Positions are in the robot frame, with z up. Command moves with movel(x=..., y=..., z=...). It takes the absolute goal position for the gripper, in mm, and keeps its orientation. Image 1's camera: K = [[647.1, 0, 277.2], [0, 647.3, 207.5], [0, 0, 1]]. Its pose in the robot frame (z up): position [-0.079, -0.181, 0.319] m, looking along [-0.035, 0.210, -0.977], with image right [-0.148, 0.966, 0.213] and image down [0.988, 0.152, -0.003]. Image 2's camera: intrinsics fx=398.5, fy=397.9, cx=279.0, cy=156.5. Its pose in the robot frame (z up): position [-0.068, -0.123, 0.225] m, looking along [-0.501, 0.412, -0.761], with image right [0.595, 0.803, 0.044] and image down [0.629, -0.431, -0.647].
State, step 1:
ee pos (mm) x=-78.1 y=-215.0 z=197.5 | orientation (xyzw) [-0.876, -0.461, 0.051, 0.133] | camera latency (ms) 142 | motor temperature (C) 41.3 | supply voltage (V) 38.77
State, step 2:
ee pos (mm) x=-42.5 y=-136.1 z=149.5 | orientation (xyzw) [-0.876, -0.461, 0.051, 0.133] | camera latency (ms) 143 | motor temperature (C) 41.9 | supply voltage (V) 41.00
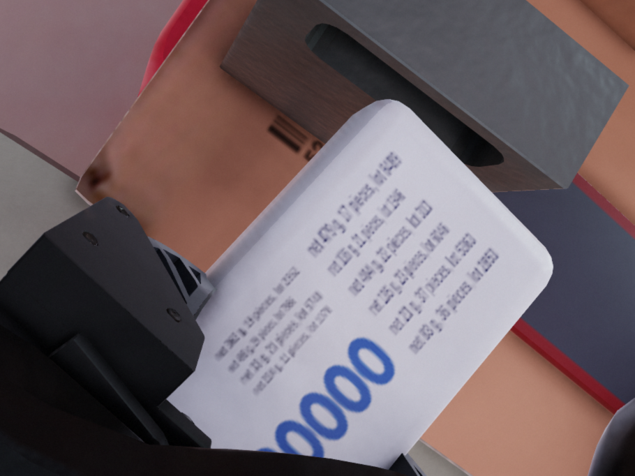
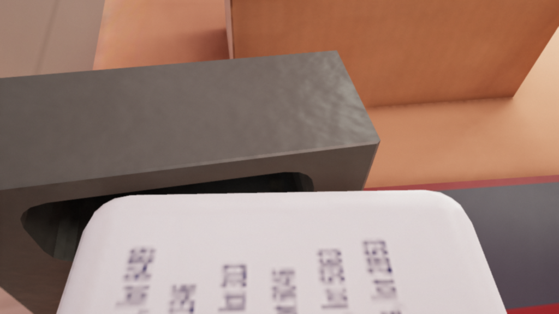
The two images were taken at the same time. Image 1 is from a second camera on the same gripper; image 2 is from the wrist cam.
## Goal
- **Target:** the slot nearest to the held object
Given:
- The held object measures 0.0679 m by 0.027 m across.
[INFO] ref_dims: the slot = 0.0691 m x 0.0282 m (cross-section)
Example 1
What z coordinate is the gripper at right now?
149.5
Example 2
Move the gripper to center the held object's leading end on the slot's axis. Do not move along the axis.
movel(x=-51.7, y=-155.6, z=129.4)
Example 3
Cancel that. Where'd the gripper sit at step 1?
x=-78.1 y=-215.0 z=197.5
